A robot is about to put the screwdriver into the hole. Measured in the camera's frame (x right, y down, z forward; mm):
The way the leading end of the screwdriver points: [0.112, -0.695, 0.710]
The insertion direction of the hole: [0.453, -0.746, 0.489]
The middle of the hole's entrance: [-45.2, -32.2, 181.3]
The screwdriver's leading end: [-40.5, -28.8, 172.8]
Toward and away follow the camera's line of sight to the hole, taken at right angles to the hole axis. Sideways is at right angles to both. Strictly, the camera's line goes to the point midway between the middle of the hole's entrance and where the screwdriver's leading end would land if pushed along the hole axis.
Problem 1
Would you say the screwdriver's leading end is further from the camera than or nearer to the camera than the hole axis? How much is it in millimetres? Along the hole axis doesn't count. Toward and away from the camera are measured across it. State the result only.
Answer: 8.7 mm nearer

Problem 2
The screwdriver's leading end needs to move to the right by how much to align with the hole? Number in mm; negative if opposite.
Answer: -3.1

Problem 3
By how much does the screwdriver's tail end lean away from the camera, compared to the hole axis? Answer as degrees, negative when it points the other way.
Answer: -22.0

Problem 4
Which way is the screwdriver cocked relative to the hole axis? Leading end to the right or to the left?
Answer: left
